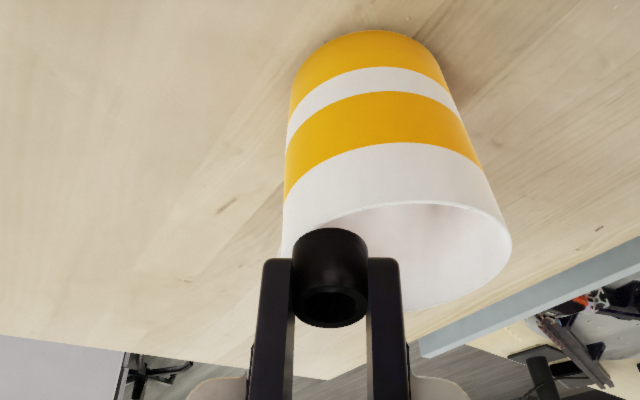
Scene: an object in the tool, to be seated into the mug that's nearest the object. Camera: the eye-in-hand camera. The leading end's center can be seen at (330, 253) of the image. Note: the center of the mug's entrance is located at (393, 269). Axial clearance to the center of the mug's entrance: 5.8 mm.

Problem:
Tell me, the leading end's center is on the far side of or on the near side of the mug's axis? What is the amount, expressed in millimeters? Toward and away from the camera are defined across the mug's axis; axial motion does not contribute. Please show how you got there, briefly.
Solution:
Leading end at (330, 253), mug at (393, 269)
Gap along the axis ≈ 5.8 mm
Pushed straight in, it lands at (328, 235)
Its miss has a component of 40.8 px to the near side
Scale that way ≈ 1.71 px/mm
Offset = 40.8 / 1.71 = 23.9 mm
Final answer: near side, 23.9 mm

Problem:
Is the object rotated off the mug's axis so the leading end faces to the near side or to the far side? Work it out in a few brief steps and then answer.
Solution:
If it were straight, the object would be seen about 59° from end-on
It's seen about 49° from end-on
Its tail end leans 59 - 49 = 10° to the near side, so its leading end points to the far side
Final answer: far side

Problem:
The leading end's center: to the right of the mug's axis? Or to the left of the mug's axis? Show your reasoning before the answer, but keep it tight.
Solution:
Leading end at (330, 253), mug at (393, 269)
Gap along the axis ≈ 5.8 mm
Pushed straight in, it lands at (328, 235)
Its miss has a component of 59.8 px left
Scale that way ≈ 3.38 px/mm
Offset = 59.8 / 3.38 = 17.7 mm
Final answer: left

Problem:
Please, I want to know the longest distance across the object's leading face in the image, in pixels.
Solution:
76 px

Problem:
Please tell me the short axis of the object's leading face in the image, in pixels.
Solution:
49 px

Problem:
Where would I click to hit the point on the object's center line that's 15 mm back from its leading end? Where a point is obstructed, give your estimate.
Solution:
(330, 300)

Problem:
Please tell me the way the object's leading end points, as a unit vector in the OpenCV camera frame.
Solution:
[0.02, -0.68, 0.74]

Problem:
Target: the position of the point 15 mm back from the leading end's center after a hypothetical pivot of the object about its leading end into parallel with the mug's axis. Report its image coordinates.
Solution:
(333, 305)
